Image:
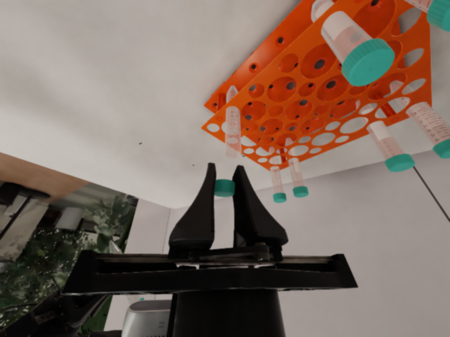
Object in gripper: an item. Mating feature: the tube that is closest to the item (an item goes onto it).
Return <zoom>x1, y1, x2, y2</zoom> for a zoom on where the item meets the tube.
<zoom>200, 120, 300, 220</zoom>
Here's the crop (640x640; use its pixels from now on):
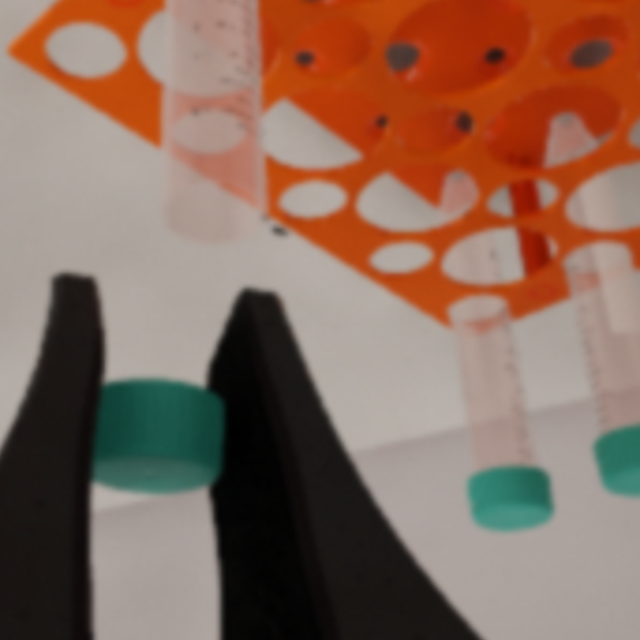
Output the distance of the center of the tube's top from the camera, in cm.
16.0 cm
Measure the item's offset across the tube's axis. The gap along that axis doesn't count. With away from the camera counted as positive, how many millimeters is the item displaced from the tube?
7.3 mm
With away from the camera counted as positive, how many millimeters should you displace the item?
-7.3 mm
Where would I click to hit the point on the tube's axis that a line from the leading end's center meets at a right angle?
[212, 383]
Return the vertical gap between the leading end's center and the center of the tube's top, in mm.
29.6 mm
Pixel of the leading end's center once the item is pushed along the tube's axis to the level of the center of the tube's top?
[158, 240]
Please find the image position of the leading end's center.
[152, 405]
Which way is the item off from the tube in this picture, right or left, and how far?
Left, 8.5 mm
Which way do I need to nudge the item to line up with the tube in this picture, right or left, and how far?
Right, 8.5 mm
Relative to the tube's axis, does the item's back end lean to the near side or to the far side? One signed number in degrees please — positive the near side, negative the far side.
-5
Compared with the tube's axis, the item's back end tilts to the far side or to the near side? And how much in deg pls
far side, 5°
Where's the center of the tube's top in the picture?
[213, 214]
